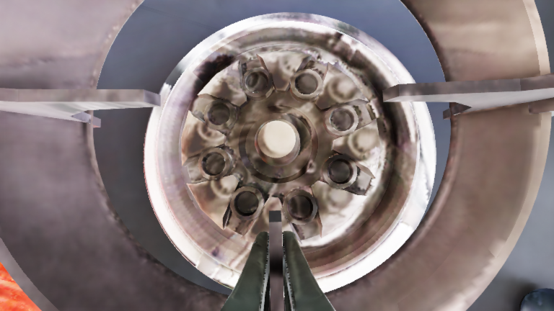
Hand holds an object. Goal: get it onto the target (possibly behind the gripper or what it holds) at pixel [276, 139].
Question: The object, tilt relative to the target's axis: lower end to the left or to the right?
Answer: Left
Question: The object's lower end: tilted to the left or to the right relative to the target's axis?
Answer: Left
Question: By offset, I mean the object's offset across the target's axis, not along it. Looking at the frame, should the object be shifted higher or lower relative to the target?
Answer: Lower
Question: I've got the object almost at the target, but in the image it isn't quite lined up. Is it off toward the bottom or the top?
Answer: top
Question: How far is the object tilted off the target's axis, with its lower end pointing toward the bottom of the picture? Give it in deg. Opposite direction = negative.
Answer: -5
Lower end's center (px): [273, 120]
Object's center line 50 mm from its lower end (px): [272, 91]
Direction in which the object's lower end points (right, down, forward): [-0.01, 0.05, 1.00]
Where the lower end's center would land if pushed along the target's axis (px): [275, 128]
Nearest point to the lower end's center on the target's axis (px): [274, 132]
